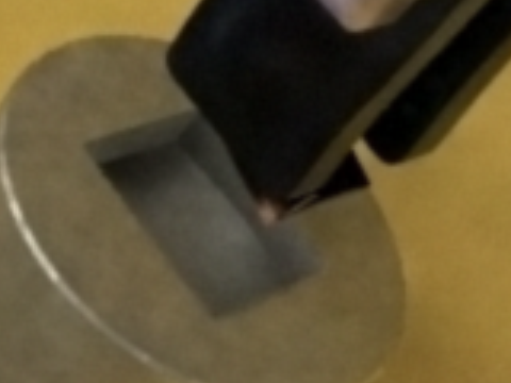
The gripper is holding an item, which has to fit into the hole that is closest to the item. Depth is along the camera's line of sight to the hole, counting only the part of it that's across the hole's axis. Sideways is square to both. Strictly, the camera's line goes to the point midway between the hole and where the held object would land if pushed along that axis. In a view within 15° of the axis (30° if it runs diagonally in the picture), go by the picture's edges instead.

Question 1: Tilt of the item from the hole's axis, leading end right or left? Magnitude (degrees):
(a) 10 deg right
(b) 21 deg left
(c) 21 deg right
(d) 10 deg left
d
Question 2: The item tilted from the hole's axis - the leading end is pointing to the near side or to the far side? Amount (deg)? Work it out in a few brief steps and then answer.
If it were straight, the item would be seen about 54° from end-on
It's seen about 49° from end-on
Its rear end leans 54 - 49 = 5° to the near side, so its leading end points to the far side
=> 5 deg to the far side
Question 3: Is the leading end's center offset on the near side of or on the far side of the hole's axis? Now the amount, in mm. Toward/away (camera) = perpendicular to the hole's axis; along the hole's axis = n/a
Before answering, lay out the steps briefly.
Leading end at (273, 130), hole at (209, 206)
Gap along the axis ≈ 14.1 mm
Pushed straight in, it lands at (212, 204)
Its miss has a component of 3.6 px to the far side
Scale that way ≈ 5.35 px/mm
Offset = 3.6 / 5.35 = 0.7 mm
=> 0.7 mm to the far side
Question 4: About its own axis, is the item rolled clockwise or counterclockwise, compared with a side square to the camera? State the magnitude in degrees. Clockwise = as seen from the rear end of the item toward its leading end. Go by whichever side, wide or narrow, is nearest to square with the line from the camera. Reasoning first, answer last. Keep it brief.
Across its leading end, its midline runs from (229, 51) to (317, 211)
Square to the camera, that would run from (215, 58) to (331, 203)
So it's rolled about 14° clockwise
=> 14 deg clockwise
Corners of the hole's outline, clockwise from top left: (80, 143), (206, 104), (336, 268), (212, 320)
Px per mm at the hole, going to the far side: 5.4
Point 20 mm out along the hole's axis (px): (297, 99)
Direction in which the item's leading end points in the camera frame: [-0.49, 0.50, 0.72]
